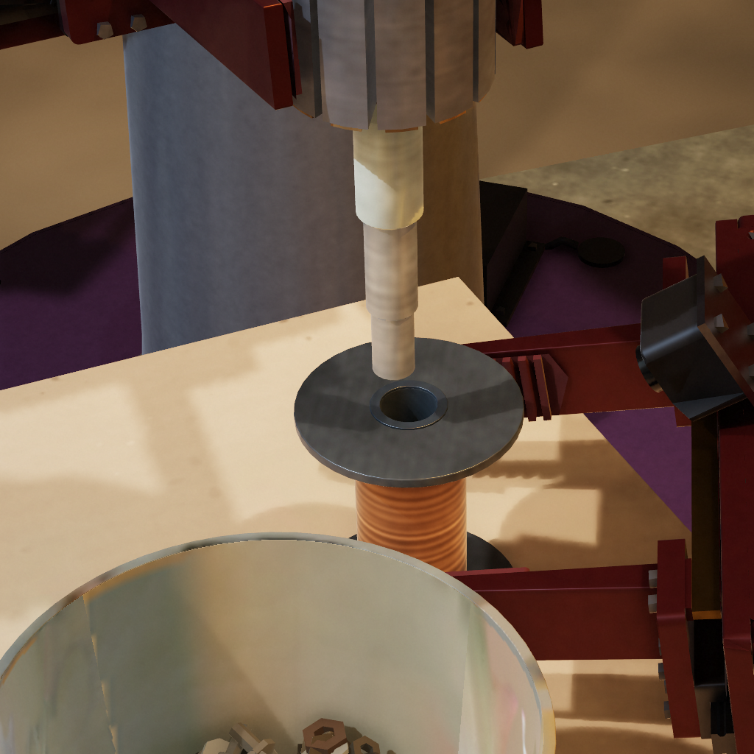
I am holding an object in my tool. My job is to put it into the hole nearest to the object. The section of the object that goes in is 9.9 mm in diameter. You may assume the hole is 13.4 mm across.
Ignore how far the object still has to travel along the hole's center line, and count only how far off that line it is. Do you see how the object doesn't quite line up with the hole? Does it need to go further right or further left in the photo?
It needs to go further right.
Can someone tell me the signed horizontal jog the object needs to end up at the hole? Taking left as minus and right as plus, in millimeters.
+3 mm
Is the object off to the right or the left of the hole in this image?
The left
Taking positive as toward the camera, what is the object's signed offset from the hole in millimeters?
+8 mm
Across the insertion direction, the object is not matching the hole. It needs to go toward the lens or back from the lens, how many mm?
Back from the lens, 8 mm.
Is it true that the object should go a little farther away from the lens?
Yes
